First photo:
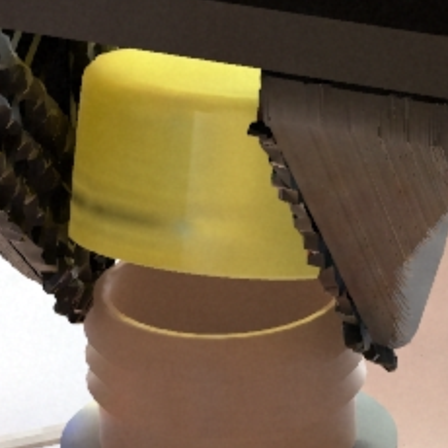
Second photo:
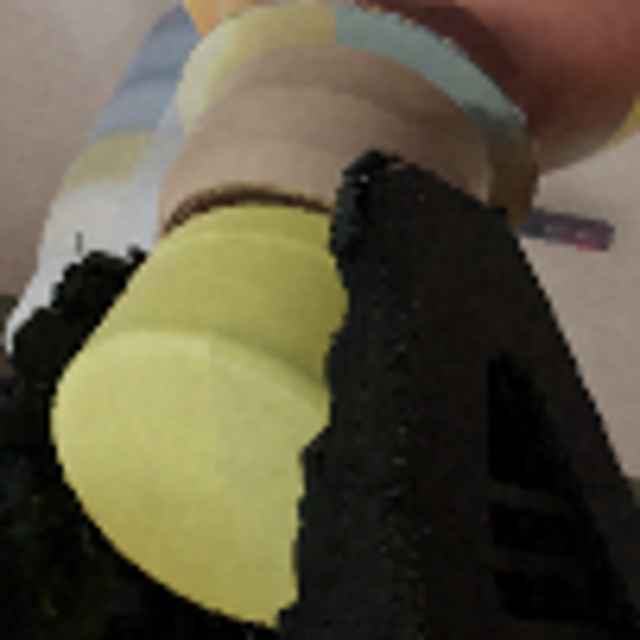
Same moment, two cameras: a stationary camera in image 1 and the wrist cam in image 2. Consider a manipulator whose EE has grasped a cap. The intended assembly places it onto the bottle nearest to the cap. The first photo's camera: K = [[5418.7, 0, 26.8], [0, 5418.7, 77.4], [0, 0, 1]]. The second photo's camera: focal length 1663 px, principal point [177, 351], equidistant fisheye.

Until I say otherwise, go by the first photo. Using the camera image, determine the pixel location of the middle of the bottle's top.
[222, 287]
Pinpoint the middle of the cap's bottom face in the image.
[225, 245]
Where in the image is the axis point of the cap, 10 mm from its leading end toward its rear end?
[234, 142]
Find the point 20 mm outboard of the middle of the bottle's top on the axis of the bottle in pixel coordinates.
[215, 94]
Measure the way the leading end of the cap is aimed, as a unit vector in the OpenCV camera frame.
[-0.07, 0.98, 0.17]
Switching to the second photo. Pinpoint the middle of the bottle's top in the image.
[296, 282]
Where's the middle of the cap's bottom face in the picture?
[309, 359]
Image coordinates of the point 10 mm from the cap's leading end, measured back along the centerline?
[258, 438]
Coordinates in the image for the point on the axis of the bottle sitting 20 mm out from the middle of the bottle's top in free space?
[213, 480]
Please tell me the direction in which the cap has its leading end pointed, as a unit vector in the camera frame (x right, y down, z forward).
[0.44, -0.61, 0.66]
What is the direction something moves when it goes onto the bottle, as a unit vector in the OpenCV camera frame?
[0.35, -0.78, 0.52]
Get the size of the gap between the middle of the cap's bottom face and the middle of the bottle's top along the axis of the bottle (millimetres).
5.9
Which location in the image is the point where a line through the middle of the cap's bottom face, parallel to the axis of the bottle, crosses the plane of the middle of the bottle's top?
[332, 303]
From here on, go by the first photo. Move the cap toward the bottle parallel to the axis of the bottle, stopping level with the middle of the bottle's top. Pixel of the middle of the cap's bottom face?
[227, 302]
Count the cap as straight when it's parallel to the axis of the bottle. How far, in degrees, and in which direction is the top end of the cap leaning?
7° to the right
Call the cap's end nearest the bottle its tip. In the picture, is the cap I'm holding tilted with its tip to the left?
Yes
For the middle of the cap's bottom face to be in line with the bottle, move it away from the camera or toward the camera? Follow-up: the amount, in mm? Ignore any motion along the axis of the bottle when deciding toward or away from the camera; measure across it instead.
3.4 mm away
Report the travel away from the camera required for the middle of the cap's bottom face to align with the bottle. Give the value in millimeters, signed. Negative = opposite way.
3.4
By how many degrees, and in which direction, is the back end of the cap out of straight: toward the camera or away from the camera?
12°, away from the camera
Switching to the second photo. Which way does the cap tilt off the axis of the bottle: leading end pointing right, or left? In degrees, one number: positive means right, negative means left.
8
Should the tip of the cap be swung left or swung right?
It should be swung left.
